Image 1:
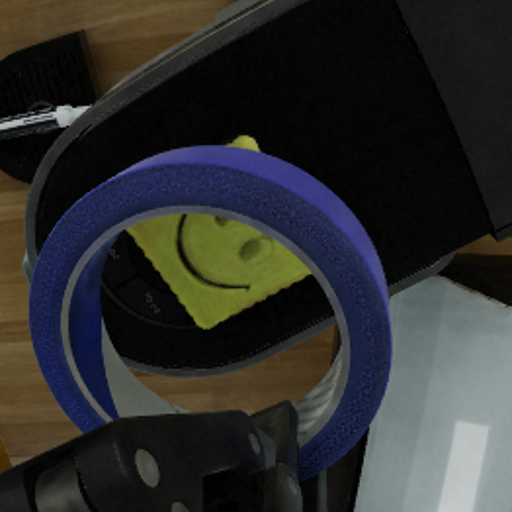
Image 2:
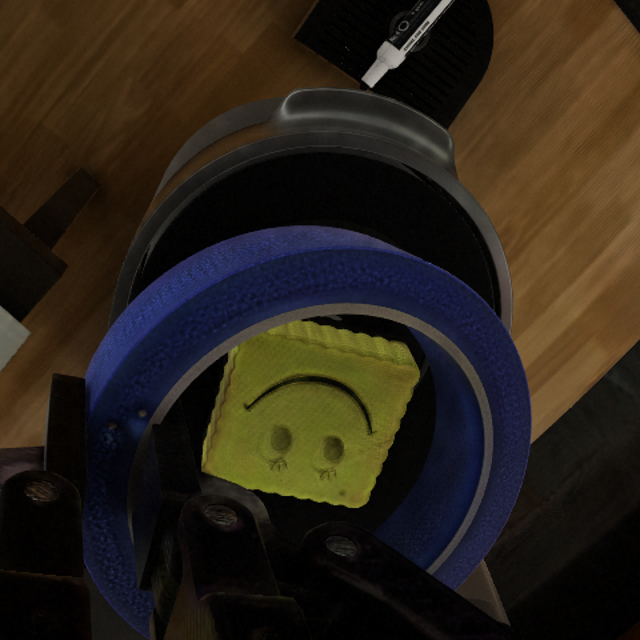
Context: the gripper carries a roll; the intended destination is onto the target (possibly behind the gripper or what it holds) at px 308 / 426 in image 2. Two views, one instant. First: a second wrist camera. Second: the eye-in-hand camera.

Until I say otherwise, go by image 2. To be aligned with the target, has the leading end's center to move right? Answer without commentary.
yes
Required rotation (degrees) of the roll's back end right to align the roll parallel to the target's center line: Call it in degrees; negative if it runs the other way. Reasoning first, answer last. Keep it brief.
Leading end at [291, 441]
20 mm back along its center line: [317, 482]
If it were straight, that would be at [297, 492]
The difference has a component of 20.7 px right
At about 4.7 px/mm, that's 20.7 / 4.7 = 4.4 mm
Its back end leans asin(4.4 / 20) = 13° that way, so its leading end points left
=> -13
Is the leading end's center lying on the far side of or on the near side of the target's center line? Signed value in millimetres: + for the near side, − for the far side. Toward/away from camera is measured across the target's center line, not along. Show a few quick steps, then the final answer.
Image 2: leading end at [291, 441], target at [308, 426]
Image 1: leading end at [217, 314], target at [225, 243]
Let g be the gap along the axis, d the offset away from image 2's camera, and s the offset to the right in image 2
s ≈ -5.0 mm
In image 2 it looks 2.7 mm out along the axis: 0.53 g + 0.85 d + 0.02 s = 2.7
In image 1 it looks 21.3 mm out along the axis: 0.39 g - 0.75 d - 0.54 s = 21.3
Solving: g = 24.6 mm, d = -12.0 mm
=> 12.0
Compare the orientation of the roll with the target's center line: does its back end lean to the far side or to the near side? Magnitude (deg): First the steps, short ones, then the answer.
Leading end at [291, 441]
20 mm back along its center line: [317, 482]
If it were straight, that would be at [297, 492]
The difference has a component of 4.6 px to the near side
At about 3.71 px/mm, that's 4.6 / 3.71 = 1.2 mm
Its back end leans asin(1.2 / 20) = 3° that way, so its leading end points to the far side
=> 3 degrees to the near side
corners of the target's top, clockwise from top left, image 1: [118, 221], [251, 140], [327, 268], [202, 334]
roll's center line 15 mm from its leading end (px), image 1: [206, 336]
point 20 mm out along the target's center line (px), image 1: [226, 269]
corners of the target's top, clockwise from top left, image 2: [241, 324], [425, 366], [364, 512], [197, 480]
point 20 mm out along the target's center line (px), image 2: [316, 468]
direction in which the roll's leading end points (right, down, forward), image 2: [-0.17, -0.26, 0.95]
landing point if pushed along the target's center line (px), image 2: [284, 392]
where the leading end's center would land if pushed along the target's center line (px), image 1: [217, 278]
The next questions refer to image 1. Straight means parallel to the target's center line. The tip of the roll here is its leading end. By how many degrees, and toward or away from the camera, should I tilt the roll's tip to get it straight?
4 degrees, toward the camera.
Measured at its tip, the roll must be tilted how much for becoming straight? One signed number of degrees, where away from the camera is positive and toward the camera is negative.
-4°
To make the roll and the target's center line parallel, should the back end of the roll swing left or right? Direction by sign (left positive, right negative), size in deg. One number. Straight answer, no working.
-13
